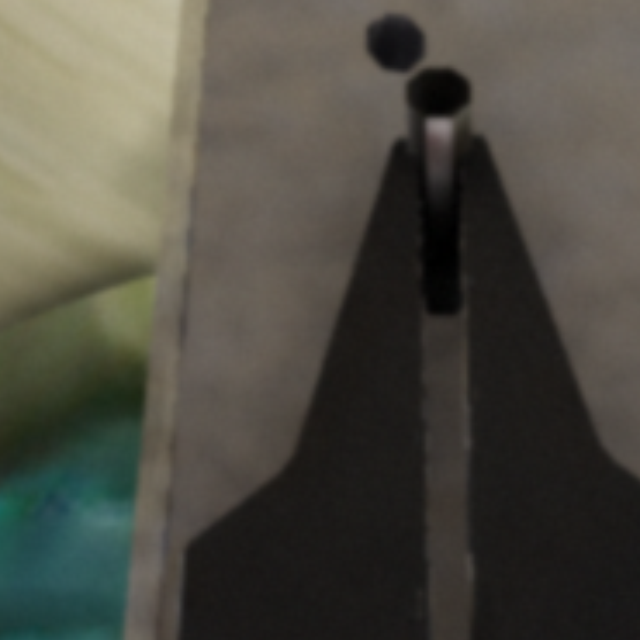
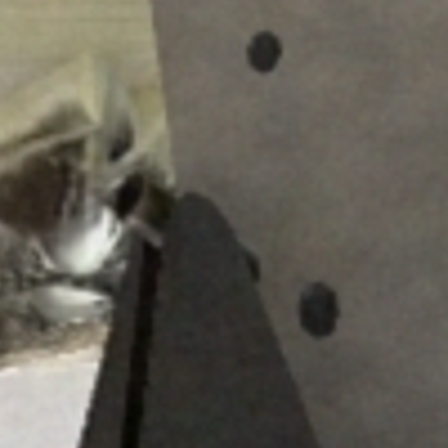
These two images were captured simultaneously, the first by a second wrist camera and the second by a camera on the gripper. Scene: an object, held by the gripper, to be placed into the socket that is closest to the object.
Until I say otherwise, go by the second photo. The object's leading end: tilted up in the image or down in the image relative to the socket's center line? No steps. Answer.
down

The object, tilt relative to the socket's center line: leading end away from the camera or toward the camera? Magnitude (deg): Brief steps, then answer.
If it were straight, the object would be seen about 32° from end-on
It's seen about 52° from end-on
Its rear end leans 52 - 32 = 20° away from the camera, so its leading end points toward the camera
=> toward, 20°
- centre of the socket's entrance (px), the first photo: (394, 408)
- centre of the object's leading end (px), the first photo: (441, 288)
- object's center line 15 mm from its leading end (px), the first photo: (438, 110)
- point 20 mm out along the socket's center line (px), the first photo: (450, 260)
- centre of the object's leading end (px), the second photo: (245, 273)
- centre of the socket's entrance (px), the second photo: (318, 310)
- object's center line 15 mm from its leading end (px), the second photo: (138, 202)
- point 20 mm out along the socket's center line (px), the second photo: (227, 265)
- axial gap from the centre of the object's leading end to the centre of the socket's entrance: 16.6 mm
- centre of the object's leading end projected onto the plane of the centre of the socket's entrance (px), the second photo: (319, 310)
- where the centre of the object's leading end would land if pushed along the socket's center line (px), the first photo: (396, 409)

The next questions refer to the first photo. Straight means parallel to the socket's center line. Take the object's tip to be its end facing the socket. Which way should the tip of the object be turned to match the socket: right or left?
Left

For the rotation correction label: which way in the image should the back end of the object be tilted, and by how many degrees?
Right, 16°
